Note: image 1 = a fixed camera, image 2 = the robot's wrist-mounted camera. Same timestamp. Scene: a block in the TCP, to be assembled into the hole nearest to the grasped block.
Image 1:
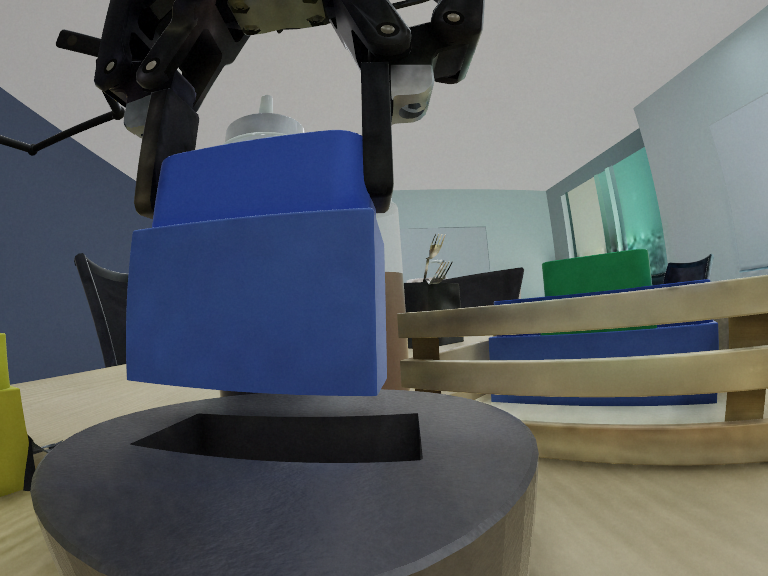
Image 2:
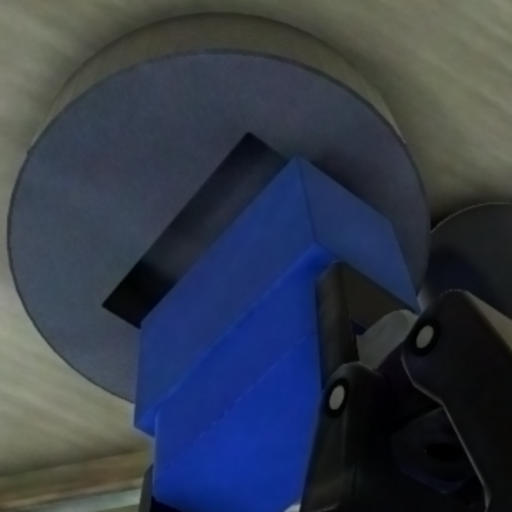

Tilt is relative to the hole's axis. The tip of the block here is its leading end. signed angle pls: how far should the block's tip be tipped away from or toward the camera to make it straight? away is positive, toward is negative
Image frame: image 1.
+1.9°
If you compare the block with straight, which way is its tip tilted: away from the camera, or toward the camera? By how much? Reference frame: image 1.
Toward the camera, 1.9 degrees
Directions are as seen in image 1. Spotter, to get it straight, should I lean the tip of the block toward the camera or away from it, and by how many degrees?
Away from the camera, 1.9°
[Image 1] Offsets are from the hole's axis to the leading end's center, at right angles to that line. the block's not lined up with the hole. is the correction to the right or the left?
to the right
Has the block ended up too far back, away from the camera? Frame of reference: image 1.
Yes
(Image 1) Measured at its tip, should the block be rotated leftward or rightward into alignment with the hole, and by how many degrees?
Rightward, 3.5°
